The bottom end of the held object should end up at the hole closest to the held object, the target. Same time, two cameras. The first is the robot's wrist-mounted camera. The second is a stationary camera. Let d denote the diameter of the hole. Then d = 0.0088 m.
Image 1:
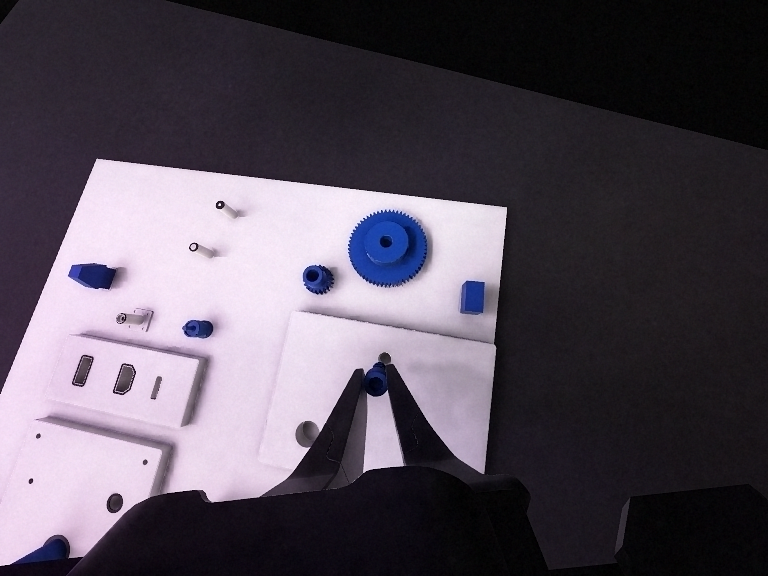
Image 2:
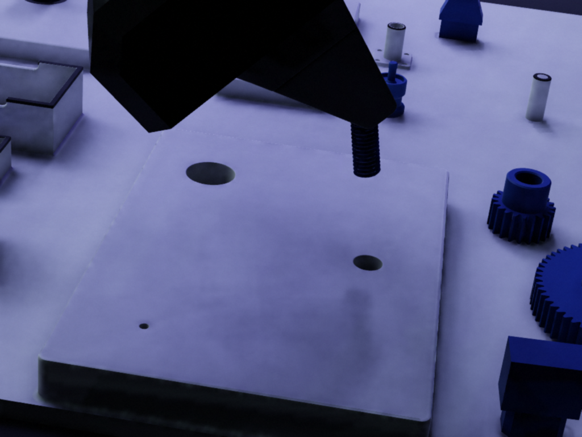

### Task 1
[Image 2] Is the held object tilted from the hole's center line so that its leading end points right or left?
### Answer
Right

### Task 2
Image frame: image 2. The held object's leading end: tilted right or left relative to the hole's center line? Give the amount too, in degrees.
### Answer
Right, 10°
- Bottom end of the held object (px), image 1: (379, 368)
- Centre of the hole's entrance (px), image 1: (384, 358)
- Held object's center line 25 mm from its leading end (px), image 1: (376, 381)
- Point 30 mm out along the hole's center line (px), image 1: (381, 361)
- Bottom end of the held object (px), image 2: (367, 171)
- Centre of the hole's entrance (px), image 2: (367, 262)
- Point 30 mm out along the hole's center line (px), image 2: (380, 176)
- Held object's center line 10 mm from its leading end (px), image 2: (365, 141)
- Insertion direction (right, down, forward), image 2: [-0.09, 0.87, 0.48]
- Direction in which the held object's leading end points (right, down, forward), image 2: [0.08, 0.85, 0.51]
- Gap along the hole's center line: 31 mm
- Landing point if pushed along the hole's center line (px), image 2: (354, 260)
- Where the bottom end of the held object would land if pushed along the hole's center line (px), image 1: (383, 364)
